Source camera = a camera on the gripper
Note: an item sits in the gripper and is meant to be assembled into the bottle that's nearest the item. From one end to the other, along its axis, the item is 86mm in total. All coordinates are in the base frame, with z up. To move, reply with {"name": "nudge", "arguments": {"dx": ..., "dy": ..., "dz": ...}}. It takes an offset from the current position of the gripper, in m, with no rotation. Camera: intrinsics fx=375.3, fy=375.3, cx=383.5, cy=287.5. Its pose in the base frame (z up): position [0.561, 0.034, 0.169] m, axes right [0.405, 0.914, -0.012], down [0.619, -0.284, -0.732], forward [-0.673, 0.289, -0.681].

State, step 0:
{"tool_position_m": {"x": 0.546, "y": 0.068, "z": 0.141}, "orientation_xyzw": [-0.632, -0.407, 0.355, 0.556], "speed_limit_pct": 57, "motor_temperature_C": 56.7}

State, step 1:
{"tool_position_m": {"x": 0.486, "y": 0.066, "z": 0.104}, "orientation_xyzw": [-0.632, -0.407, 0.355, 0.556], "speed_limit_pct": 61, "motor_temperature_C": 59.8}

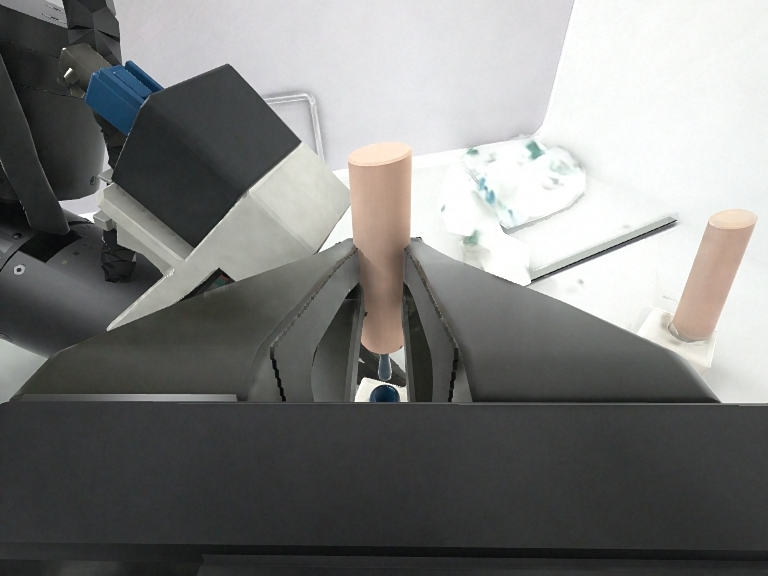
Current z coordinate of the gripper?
0.104 m
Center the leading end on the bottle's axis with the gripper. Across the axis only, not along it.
{"name": "nudge", "arguments": {"dx": 0.002, "dy": -0.001, "dz": 0.000}}
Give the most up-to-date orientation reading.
[-0.632, -0.407, 0.355, 0.556]
